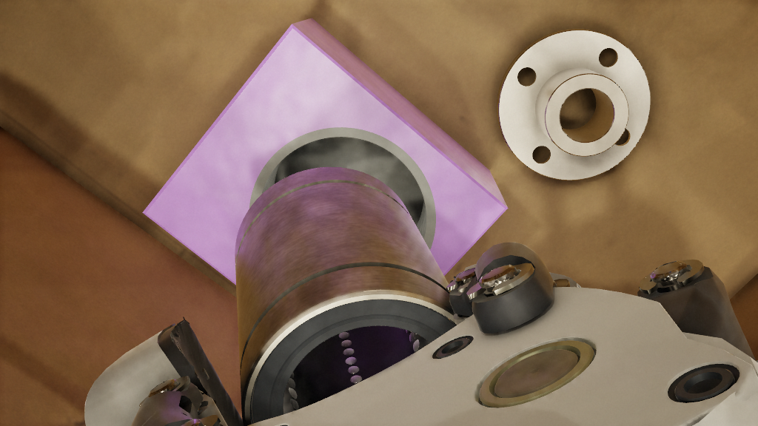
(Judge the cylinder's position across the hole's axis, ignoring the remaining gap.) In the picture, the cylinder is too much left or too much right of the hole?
Too much left

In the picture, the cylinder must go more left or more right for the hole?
More right

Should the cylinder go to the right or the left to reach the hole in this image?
The right

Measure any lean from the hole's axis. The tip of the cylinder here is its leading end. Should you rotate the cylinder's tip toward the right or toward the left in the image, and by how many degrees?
Toward the right, 14°

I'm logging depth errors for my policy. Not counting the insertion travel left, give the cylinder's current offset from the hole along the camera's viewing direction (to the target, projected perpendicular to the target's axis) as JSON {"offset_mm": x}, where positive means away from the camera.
{"offset_mm": 1.1}

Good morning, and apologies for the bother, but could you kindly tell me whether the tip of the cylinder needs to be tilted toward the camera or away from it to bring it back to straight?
Away

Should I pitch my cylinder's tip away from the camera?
Yes.
